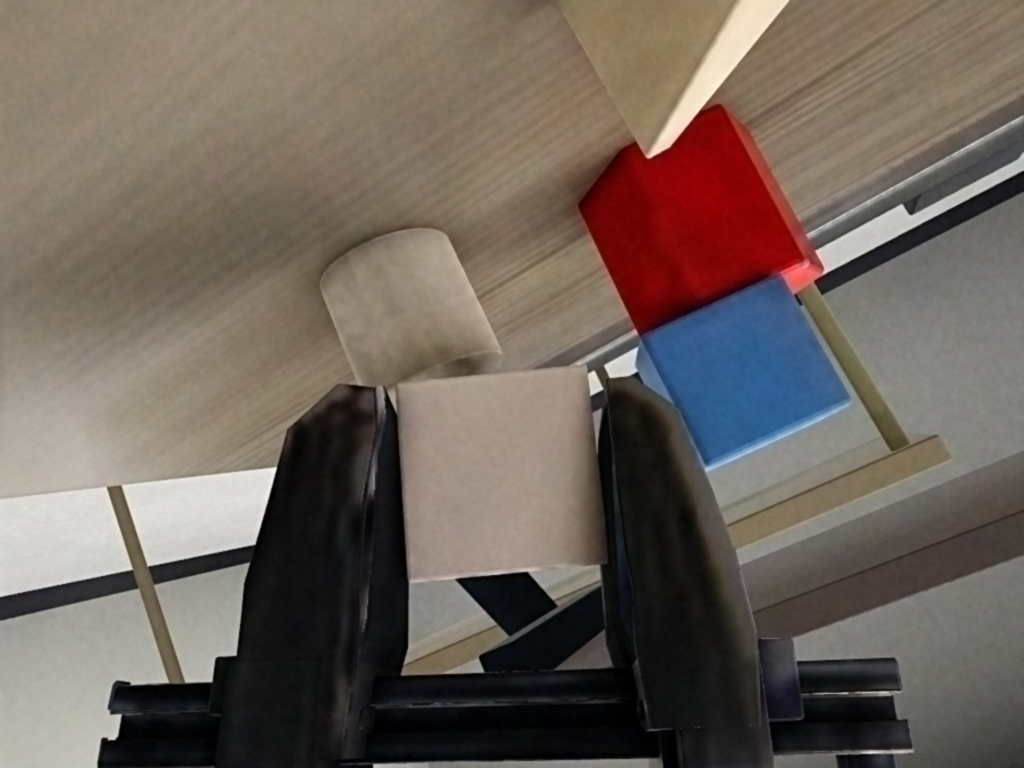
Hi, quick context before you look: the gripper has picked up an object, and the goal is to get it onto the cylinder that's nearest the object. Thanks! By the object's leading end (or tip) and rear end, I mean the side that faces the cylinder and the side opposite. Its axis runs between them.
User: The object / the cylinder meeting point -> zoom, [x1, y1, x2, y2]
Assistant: [270, 210, 740, 680]
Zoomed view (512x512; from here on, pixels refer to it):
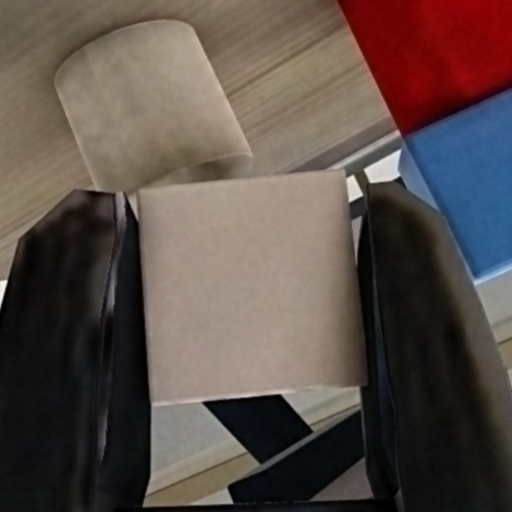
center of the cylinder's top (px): (183, 192)
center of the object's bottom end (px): (250, 219)
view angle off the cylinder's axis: 76°
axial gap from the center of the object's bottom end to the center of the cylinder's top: 13.2 mm
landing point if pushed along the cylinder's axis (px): (220, 152)

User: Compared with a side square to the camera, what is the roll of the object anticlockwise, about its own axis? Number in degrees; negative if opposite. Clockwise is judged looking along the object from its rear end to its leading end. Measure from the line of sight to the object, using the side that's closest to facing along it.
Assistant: 1

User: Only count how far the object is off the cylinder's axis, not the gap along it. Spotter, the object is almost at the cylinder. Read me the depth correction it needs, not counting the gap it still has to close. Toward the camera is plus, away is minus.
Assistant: -15.3 mm

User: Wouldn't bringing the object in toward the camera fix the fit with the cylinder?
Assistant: No

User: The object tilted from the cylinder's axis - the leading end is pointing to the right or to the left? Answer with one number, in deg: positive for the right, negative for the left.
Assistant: 18

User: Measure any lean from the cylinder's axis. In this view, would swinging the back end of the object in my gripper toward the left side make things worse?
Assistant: Yes
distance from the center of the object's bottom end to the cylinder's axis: 17.8 mm
